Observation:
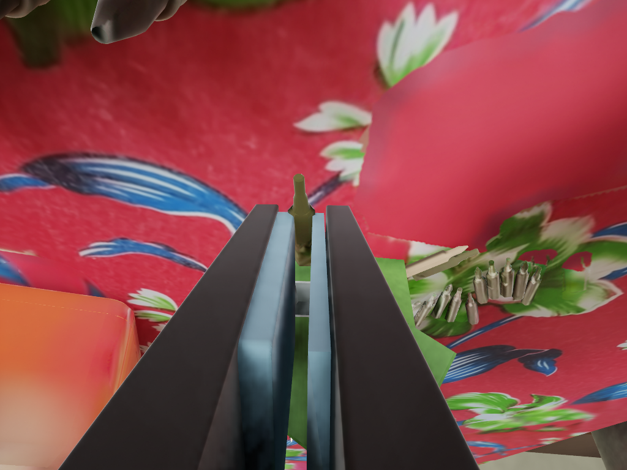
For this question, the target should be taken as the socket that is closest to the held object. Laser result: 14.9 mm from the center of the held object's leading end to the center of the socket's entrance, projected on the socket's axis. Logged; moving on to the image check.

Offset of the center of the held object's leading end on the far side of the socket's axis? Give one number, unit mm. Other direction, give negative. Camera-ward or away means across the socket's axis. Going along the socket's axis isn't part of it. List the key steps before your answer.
Leading end at x=305, y=259, socket at x=305, y=298
Gap along the axis ≈ 14.9 mm
Pushed straight in, it lands at x=307, y=283
Its miss has a component of 14.5 px farther from the camera
Scale that way ≈ 3.96 px/mm
Offset = 14.5 / 3.96 = 3.7 mm
Answer: 3.7
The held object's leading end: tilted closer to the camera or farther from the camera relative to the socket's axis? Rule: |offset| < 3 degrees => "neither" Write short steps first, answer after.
If it were straight, the held object would be seen about 24° from end-on
It's seen about 31° from end-on
Its back end leans 31 - 24 = 7° farther from the camera, so its leading end points closer to the camera
Answer: Closer
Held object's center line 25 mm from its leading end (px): x=298, y=176
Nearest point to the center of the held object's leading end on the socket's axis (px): x=303, y=276
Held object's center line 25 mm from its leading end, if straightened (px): x=298, y=193
